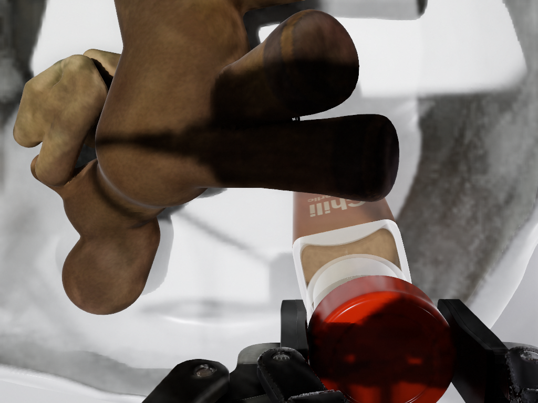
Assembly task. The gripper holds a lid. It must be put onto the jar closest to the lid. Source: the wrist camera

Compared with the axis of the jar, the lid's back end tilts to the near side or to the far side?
near side
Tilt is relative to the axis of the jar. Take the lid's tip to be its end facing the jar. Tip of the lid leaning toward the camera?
No
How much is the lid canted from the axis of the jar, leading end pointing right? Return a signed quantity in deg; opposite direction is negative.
-5
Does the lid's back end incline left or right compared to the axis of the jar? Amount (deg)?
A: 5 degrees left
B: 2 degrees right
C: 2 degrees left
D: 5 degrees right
D
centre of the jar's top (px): (362, 322)
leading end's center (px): (374, 338)
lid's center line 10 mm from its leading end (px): (380, 353)
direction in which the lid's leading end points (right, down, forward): [0.02, -0.19, 0.98]
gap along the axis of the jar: 10 mm
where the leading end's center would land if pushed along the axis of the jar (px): (369, 320)
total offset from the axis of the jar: 3 mm
